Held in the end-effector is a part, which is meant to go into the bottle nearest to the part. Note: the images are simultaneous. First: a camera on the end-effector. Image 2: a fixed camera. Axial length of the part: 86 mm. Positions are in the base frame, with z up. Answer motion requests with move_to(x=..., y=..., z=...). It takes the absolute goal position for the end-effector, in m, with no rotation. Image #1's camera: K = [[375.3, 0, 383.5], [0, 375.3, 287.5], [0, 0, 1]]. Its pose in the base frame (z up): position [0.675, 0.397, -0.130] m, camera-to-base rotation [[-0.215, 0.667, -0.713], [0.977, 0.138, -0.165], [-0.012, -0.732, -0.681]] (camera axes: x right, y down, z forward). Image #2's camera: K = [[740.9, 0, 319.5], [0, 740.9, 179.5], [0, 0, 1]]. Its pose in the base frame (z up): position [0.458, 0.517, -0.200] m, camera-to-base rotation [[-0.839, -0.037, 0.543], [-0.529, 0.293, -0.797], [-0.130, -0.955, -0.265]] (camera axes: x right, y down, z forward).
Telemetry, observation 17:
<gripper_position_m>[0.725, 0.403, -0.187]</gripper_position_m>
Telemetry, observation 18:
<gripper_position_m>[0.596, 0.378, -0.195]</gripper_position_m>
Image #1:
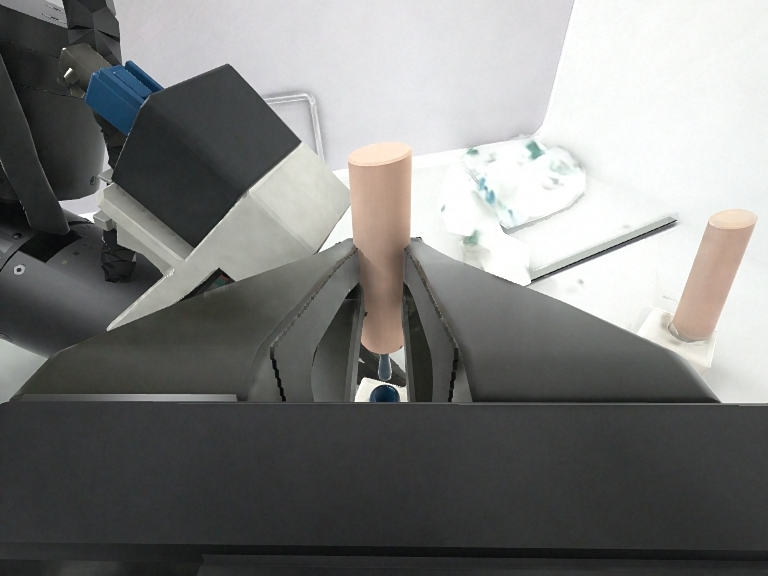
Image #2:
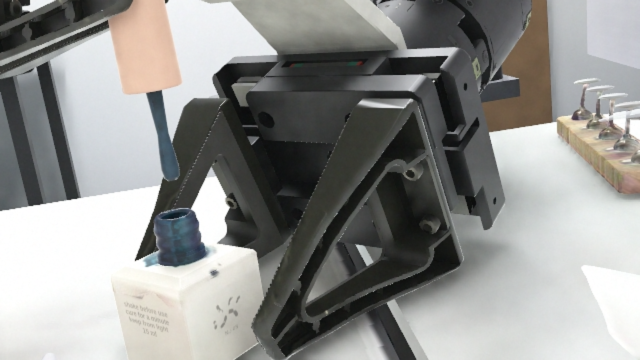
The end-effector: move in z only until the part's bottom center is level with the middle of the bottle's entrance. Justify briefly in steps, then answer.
Now at [0.596, 0.378, -0.195]
Move by [0.000, 0.000, -0.010]
x: 0.596 + 0.000 = 0.596
y: 0.378 + 0.000 = 0.378
z: -0.195 - 0.010 = -0.205
Answer: move_to(x=0.596, y=0.378, z=-0.205)
